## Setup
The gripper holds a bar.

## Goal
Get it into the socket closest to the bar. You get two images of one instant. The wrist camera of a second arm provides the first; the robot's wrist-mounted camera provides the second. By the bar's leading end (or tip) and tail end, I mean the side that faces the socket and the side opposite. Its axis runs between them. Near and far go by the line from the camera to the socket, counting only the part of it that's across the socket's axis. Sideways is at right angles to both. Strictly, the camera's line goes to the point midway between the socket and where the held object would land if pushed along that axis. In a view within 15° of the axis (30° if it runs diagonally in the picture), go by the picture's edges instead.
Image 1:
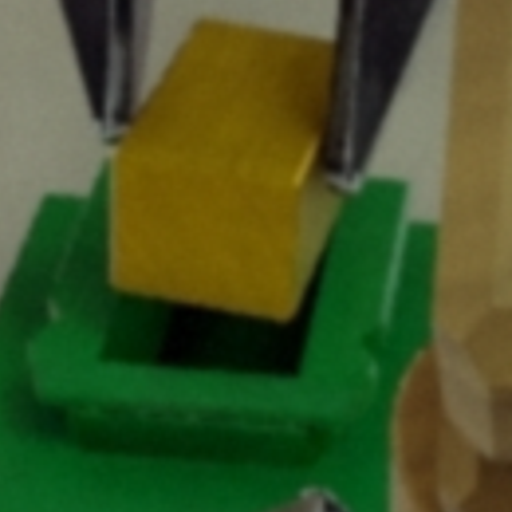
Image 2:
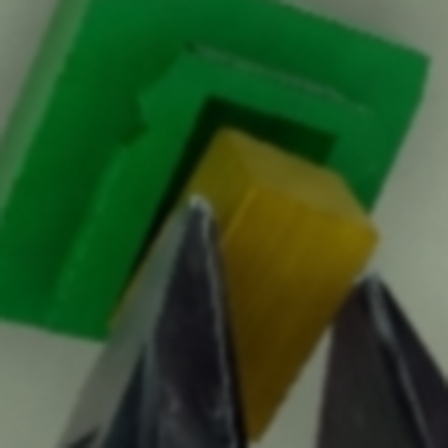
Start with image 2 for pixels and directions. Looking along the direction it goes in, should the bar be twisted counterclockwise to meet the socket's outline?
Yes.
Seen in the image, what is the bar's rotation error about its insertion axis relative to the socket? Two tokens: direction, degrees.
clockwise 5
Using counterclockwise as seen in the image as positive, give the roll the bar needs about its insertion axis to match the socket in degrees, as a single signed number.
5
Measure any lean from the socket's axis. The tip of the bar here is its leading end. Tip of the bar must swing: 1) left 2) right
1
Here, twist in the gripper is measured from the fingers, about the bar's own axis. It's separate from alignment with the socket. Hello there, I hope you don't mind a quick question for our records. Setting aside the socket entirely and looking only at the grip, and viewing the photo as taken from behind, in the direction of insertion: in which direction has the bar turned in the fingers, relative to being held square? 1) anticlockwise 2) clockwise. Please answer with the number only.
2
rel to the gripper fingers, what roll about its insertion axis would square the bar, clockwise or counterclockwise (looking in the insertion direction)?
counterclockwise
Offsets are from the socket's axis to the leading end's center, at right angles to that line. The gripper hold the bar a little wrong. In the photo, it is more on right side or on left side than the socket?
Left side
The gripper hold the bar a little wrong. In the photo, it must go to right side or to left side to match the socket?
Right side
